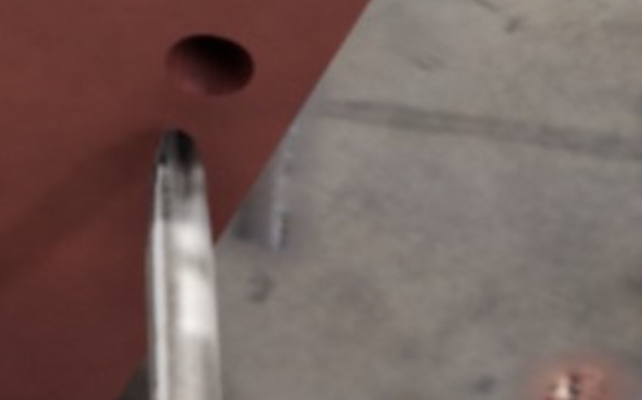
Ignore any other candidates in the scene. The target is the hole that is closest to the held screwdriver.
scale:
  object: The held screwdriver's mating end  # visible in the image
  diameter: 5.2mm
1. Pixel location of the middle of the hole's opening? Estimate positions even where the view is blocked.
[209, 65]
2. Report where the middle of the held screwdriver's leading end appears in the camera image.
[174, 130]
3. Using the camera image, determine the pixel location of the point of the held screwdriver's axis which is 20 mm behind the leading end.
[181, 332]
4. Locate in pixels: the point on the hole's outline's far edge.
[204, 95]
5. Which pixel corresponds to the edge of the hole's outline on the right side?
[254, 71]
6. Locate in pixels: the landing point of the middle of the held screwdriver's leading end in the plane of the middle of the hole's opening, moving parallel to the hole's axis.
[175, 120]
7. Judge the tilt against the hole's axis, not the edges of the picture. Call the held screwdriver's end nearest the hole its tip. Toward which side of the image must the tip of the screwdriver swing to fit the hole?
Right
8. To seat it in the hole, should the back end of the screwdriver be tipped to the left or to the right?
left
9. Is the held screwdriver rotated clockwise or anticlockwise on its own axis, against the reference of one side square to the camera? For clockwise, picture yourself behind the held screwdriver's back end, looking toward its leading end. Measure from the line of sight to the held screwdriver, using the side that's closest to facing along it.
clockwise
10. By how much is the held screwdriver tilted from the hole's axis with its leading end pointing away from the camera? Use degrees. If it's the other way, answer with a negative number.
-2
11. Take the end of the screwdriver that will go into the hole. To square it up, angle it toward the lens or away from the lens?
Away from the lens
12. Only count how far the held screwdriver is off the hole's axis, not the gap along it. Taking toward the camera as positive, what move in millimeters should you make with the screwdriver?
7.1 mm
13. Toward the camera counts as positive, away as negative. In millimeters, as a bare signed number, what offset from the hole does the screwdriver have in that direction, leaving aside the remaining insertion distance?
-7.1
